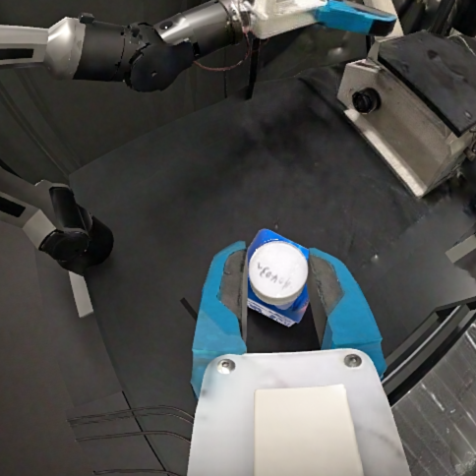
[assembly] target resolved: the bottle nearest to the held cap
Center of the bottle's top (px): (275, 258)
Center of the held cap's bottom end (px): (277, 277)
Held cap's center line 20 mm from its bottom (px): (278, 270)
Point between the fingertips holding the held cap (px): (278, 258)
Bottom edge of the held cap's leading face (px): (277, 305)
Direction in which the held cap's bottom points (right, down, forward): [-0.04, 0.42, 0.90]
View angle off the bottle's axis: 16°
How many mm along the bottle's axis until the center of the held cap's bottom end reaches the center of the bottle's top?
Unclear at this size: probably 0 to 18 mm. A closer look would help.
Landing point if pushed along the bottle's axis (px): (277, 278)
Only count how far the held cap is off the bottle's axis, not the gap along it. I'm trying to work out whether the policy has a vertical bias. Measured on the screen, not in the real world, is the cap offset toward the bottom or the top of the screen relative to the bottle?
Bottom
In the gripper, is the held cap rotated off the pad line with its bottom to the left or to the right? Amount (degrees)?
0°
